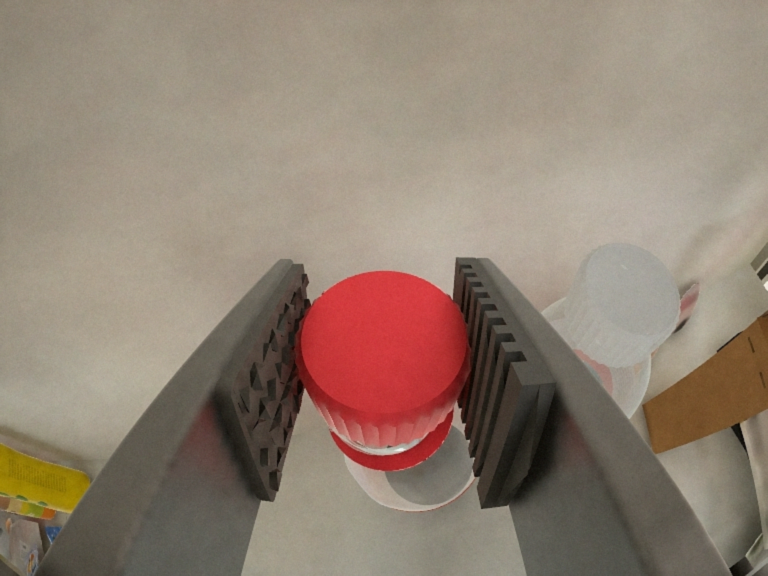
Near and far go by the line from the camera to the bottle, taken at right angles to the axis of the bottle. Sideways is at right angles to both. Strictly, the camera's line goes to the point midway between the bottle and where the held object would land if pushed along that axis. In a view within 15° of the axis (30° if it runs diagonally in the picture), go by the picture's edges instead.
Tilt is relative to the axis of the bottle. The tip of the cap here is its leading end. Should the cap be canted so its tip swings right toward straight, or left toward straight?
Right
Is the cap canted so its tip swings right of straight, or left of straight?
Left
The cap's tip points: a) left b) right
a
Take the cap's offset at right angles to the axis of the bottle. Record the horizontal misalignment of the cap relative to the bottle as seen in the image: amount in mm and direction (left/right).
2.9 mm right
